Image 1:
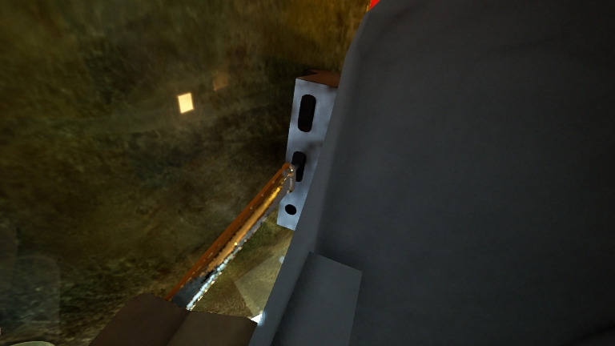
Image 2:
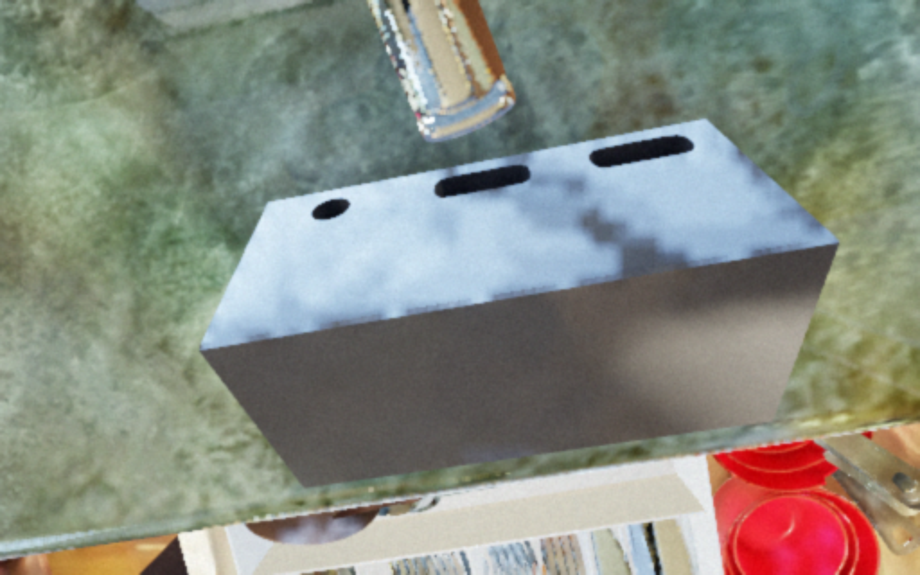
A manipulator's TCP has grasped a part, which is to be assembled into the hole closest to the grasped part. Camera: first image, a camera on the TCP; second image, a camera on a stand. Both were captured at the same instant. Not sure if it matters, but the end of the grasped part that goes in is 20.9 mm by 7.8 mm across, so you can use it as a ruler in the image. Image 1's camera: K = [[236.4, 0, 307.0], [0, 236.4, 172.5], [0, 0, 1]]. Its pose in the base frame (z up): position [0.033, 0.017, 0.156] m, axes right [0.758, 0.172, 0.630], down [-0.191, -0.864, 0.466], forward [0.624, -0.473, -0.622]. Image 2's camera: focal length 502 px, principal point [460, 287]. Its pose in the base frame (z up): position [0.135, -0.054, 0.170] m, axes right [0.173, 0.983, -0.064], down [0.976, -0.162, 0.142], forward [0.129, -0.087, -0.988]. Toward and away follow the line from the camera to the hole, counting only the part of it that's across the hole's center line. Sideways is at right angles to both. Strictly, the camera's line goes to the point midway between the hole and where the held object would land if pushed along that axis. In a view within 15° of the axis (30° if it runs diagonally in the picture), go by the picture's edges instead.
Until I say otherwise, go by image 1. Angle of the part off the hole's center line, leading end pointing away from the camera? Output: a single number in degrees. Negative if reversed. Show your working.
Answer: If it were straight, the part would be seen about 33° from end-on
It's seen about 47° from end-on
Its rear end leans 47 - 33 = 14° away from the camera, so its leading end points toward the camera
Answer: -14

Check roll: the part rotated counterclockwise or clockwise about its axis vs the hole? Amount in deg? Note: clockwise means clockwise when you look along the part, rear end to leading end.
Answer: 2° counterclockwise
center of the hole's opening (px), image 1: [297, 166]
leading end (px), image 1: [291, 174]
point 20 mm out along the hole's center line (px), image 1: [286, 180]
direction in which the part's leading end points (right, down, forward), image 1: [0.43, -0.55, 0.72]
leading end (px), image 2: [473, 128]
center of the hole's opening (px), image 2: [481, 180]
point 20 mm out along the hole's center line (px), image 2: [466, 92]
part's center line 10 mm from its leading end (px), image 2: [455, 82]
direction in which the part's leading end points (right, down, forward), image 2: [0.39, 0.76, 0.52]
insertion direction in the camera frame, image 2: [0.18, 0.75, 0.64]
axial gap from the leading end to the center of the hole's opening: 12.5 mm
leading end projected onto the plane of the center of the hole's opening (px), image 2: [482, 180]
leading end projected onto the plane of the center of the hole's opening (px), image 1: [298, 166]
